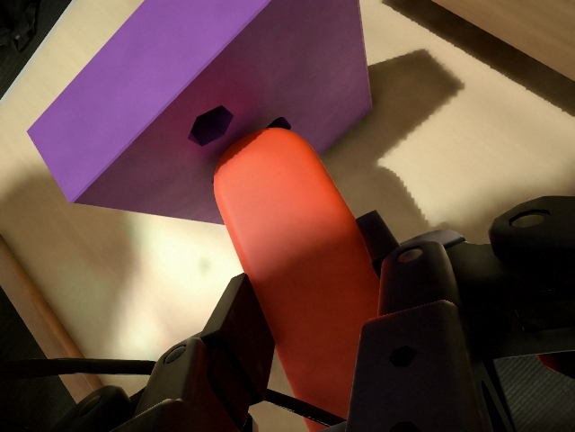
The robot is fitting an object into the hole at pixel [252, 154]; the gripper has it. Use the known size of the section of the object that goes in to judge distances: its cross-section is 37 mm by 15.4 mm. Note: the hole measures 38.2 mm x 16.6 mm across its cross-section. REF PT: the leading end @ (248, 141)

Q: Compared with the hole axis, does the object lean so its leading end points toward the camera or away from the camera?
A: Toward
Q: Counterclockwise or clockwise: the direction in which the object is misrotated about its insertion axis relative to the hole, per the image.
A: clockwise
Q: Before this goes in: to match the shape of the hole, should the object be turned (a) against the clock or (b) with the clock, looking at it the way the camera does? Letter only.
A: a
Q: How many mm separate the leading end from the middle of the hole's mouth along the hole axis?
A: 2 mm
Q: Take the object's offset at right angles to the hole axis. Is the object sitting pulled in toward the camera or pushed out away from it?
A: Pulled in toward the camera, 14 mm.
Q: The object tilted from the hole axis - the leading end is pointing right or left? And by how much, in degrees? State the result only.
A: Right, 12°
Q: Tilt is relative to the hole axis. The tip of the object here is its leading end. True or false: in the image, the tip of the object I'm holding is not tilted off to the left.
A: True
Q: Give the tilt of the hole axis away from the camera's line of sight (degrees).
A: 64°
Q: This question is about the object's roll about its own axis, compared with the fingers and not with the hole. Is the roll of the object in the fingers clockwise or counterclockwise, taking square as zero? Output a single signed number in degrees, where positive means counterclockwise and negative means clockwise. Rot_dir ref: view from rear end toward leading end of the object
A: -3
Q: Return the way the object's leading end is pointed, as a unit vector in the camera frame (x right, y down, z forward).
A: [-0.44, -0.88, 0.18]
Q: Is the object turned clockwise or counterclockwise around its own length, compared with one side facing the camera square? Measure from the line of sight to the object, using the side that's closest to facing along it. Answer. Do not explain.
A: Counterclockwise
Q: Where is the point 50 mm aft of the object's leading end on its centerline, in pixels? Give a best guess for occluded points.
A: (312, 269)
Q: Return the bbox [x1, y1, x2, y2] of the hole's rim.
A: [211, 117, 290, 188]
